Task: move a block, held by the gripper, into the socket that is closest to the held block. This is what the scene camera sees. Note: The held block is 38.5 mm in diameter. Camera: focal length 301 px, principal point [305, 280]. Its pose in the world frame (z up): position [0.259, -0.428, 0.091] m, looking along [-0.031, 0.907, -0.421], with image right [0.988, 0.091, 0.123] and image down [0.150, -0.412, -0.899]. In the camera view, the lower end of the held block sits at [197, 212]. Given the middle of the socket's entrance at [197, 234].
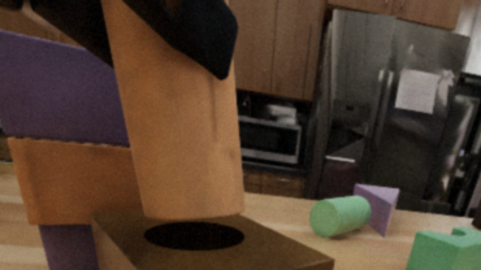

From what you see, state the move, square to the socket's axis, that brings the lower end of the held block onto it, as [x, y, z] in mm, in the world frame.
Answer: [-0.4, -0.3, 0.0]
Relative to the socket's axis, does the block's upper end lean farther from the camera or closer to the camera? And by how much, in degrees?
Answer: 6° farther
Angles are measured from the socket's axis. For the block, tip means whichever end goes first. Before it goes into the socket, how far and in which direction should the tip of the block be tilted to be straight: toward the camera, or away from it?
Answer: 6° away from the camera
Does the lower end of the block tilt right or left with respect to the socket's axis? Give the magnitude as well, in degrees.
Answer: 6° right
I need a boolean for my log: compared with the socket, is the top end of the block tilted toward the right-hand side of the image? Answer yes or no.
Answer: no
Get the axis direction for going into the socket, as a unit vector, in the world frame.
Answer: [0.00, 0.00, -1.00]
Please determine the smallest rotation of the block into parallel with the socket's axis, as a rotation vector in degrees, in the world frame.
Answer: [3, 8, 0]
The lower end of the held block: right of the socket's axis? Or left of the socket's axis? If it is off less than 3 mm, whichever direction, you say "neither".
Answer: neither
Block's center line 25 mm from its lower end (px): [188, 144]
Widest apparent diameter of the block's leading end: 101 px
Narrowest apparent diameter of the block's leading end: 14 px
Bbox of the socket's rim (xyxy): [143, 221, 244, 250]
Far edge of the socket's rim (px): [196, 221]
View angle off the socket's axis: 72°
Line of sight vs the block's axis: 82°
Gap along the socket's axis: 9.3 mm
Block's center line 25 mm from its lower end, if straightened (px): [195, 145]
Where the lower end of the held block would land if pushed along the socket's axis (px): [198, 234]
